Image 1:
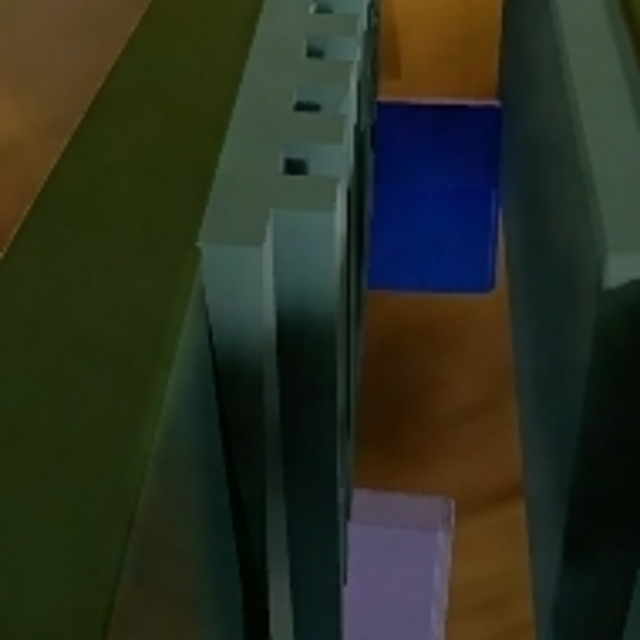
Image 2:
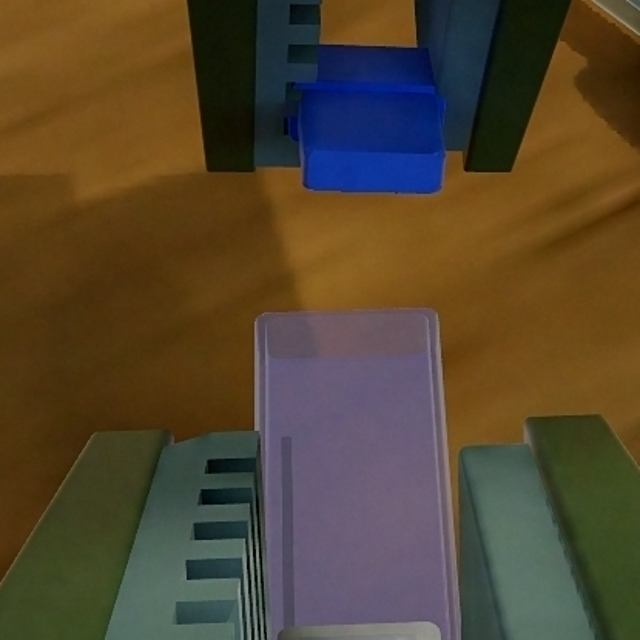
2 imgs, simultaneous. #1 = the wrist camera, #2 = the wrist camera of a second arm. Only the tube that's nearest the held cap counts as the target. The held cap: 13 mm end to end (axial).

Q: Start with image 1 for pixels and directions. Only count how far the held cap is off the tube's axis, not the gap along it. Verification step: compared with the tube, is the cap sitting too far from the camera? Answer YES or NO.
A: YES
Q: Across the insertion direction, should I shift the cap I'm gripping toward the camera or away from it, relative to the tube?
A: I should shift it toward the camera.
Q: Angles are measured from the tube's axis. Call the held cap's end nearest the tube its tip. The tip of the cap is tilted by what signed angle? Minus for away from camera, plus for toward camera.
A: +11.4°
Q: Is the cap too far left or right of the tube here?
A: right
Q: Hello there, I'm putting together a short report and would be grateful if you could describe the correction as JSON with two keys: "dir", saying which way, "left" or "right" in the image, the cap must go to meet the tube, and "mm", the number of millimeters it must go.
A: {"dir": "left", "mm": 2.3}
